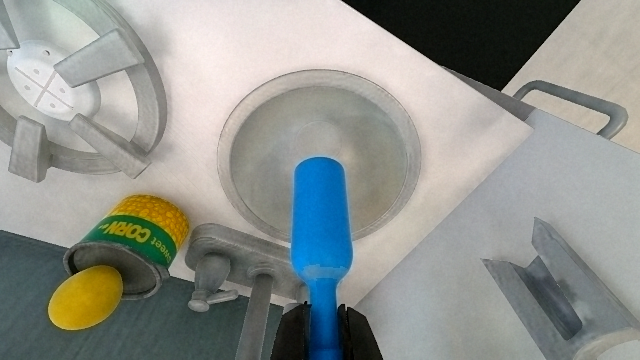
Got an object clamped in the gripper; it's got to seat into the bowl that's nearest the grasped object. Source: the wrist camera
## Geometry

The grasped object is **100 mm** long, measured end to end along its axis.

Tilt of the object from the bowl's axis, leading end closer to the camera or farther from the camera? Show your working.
If it were straight, the object would be seen about 31° from end-on
It's seen about 52° from end-on
Its back end leans 52 - 31 = 21° farther from the camera, so its leading end points closer to the camera
Answer: Closer

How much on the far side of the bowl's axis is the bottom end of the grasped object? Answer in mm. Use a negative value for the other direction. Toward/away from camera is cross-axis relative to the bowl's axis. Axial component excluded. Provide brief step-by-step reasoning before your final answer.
Leading end at (319, 171), bowl at (319, 177)
Gap along the axis ≈ 39.3 mm
Pushed straight in, it lands at (318, 144)
Its miss has a component of 32.8 px closer to the camera
Scale that way ≈ 1.12 px/mm
Offset = 32.8 / 1.12 = 29.3 mm
Answer: -29.3
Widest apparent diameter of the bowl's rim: 177 px
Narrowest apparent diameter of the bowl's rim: 151 px
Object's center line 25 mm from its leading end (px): (320, 205)
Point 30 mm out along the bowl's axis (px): (320, 199)
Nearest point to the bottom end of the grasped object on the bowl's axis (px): (320, 207)
